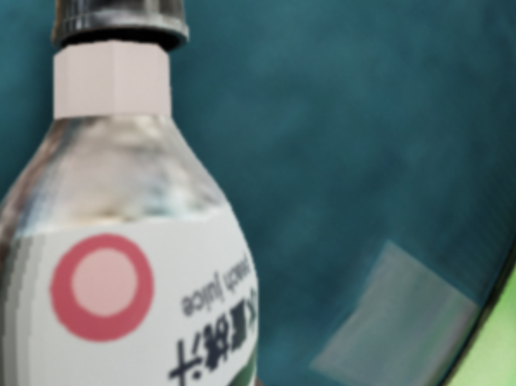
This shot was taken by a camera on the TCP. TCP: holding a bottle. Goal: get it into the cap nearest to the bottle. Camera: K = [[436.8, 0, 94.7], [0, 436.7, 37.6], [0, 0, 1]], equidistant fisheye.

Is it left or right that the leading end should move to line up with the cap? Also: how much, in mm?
2 mm right

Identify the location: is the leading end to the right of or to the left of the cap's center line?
Left

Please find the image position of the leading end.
[111, 55]

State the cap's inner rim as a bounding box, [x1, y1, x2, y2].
[60, 27, 180, 58]

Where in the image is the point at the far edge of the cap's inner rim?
[120, 58]

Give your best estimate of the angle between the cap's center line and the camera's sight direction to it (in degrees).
75

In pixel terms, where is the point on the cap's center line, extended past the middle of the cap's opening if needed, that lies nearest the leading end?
[120, 54]

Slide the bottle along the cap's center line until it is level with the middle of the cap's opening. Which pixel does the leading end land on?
[111, 45]

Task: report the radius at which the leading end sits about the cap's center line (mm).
2
